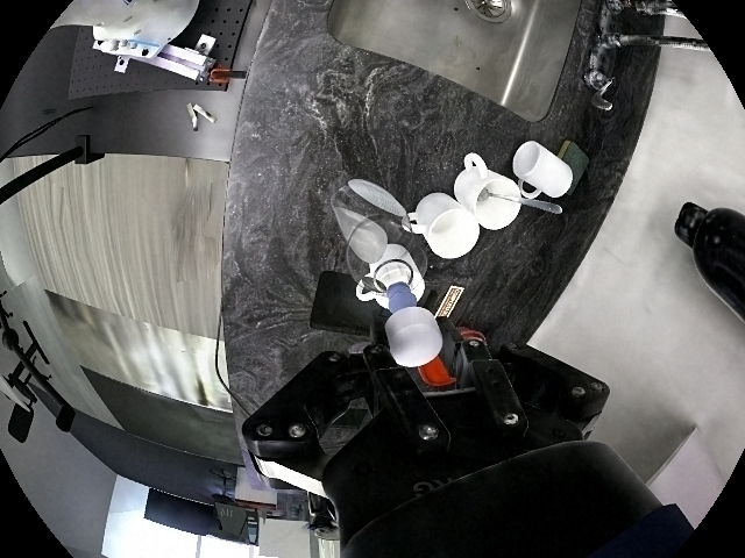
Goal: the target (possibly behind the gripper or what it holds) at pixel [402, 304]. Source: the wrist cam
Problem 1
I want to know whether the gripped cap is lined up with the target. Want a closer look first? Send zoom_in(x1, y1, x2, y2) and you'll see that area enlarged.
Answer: zoom_in(350, 280, 470, 400)
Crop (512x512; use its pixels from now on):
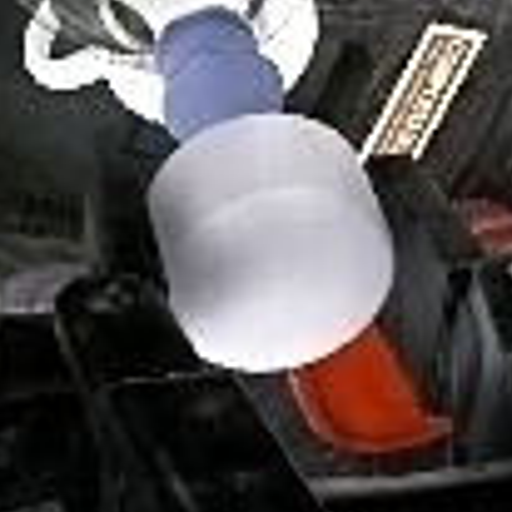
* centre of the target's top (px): (224, 103)
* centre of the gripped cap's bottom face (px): (256, 207)
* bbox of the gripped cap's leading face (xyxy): [143, 112, 366, 292]
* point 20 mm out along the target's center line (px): (251, 187)
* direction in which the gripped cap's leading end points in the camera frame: [-0.08, -0.46, 0.89]
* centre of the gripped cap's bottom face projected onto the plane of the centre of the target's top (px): (217, 85)
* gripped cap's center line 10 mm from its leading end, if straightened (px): (272, 258)

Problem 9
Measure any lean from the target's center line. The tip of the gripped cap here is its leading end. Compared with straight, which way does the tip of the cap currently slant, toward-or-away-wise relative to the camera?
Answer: Away from the camera

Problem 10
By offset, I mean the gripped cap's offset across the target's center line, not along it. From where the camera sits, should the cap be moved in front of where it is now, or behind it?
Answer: behind
